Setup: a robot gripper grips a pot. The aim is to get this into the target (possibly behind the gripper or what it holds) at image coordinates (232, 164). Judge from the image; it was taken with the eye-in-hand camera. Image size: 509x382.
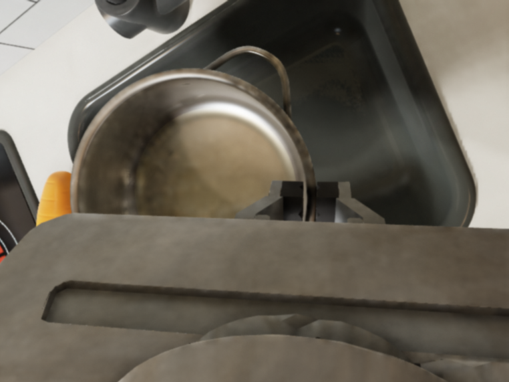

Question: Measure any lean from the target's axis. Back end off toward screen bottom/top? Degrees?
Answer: Toward screen top, 2°

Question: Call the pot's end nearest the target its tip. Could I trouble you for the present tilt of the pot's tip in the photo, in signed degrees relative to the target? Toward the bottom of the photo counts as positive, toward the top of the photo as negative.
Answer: +2°

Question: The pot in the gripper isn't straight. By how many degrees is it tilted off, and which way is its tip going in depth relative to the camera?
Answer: 14°, tip away from the camera

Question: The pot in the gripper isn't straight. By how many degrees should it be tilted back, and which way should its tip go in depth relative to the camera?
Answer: 14°, tip toward the camera

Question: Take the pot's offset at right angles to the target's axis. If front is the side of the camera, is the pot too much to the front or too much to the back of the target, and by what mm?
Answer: Too much to the back, 8.3 mm.

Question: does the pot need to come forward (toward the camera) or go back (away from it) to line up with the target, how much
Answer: forward, 8.3 mm

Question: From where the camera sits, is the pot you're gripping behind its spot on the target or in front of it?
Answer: Behind

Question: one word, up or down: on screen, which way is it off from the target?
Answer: down

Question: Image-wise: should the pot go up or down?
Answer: Up
